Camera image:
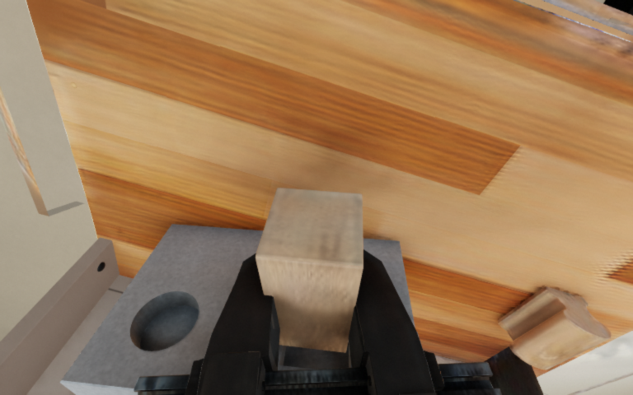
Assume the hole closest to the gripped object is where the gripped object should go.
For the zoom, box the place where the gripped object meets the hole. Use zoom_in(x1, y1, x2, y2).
zoom_in(190, 125, 460, 395)
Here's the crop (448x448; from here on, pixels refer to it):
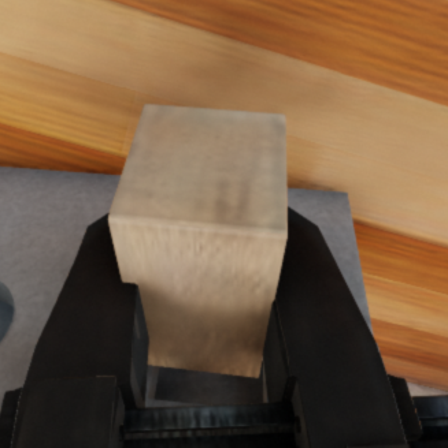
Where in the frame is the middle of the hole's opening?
(212, 345)
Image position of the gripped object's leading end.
(206, 314)
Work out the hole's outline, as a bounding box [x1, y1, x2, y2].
[147, 292, 266, 411]
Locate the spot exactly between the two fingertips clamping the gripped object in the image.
(202, 239)
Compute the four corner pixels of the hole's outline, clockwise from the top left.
(166, 292), (266, 301), (266, 411), (147, 398)
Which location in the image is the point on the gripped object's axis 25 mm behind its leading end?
(206, 264)
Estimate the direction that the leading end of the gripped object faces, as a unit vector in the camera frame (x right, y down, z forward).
[-0.01, 0.73, 0.68]
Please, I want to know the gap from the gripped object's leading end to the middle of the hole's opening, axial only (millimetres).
13
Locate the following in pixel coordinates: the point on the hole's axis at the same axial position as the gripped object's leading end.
(212, 321)
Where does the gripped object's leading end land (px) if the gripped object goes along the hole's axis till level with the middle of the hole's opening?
(205, 338)
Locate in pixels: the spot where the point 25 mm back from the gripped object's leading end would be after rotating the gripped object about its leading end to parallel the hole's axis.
(206, 256)
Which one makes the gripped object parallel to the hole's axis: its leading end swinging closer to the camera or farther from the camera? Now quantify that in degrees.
5 degrees closer
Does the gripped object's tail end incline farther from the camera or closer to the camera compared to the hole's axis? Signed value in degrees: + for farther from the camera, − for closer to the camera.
-5
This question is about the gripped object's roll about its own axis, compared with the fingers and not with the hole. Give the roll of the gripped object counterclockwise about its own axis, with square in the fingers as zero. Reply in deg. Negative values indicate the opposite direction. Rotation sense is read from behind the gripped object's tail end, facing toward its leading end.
-9
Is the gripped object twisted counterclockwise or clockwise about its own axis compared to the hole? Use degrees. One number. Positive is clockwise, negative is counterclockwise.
1
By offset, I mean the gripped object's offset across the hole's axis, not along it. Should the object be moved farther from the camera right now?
No
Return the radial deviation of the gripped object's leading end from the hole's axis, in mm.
3
